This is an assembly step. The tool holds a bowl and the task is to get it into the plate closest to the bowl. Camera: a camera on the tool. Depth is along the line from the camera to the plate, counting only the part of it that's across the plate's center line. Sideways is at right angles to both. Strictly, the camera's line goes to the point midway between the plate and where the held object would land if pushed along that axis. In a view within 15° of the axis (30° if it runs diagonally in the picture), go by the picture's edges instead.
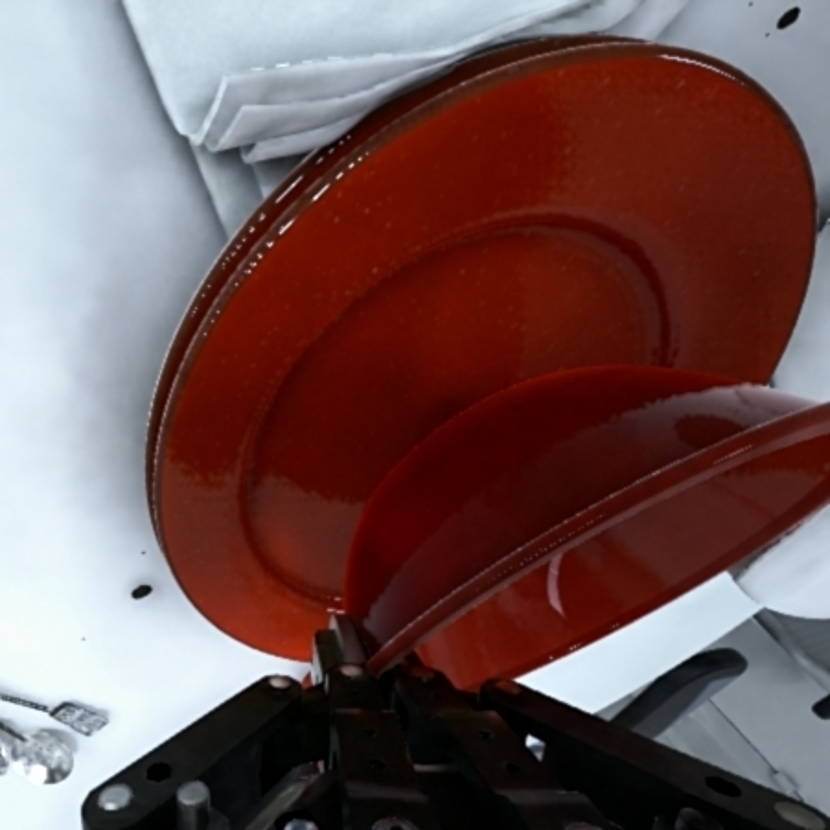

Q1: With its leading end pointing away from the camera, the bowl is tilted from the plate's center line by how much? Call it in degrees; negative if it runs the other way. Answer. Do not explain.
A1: -14
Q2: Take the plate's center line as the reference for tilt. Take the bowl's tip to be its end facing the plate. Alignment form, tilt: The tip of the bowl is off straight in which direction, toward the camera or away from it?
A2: The tip is off straight by 14° toward the camera.
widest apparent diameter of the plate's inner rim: 721 px
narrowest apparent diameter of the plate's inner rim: 437 px
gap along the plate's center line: 14.8 mm
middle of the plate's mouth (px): x=463, y=489
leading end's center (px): x=470, y=483
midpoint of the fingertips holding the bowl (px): x=350, y=641
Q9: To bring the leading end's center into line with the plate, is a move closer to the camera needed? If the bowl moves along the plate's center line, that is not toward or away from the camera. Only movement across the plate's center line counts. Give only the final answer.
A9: no
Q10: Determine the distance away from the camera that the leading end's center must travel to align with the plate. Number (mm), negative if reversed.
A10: 18.0
